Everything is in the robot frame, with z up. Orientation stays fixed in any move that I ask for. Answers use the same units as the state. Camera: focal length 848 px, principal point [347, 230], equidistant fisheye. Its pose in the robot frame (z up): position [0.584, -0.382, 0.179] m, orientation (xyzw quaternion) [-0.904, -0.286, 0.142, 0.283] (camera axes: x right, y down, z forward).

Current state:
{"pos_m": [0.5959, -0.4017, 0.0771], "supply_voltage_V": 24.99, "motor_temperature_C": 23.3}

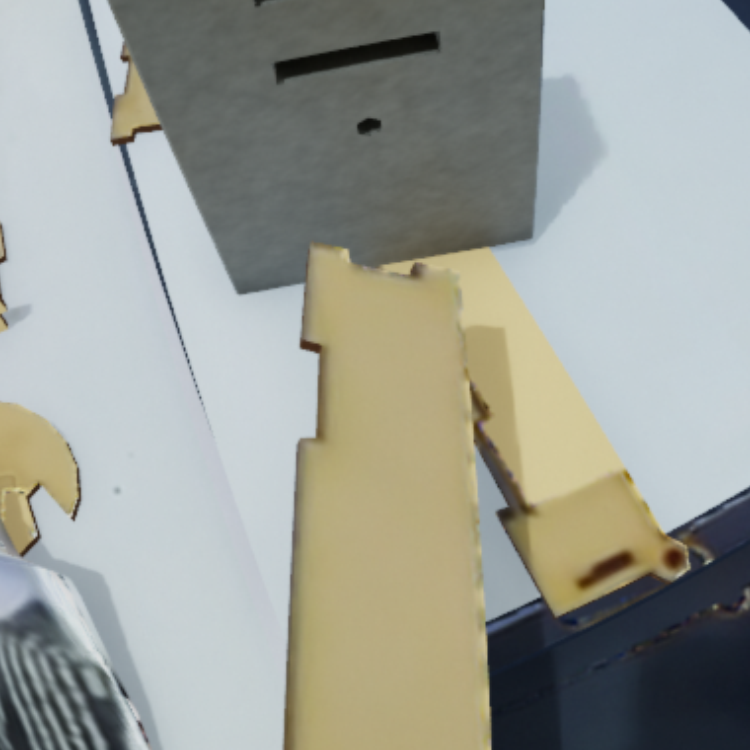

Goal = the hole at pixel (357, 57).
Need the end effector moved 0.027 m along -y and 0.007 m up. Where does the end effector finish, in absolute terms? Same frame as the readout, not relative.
[0.5959, -0.4287, 0.0841]
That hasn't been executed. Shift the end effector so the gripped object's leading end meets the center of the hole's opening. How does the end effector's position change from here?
[-0.0183, 0.0201, 0.0193]
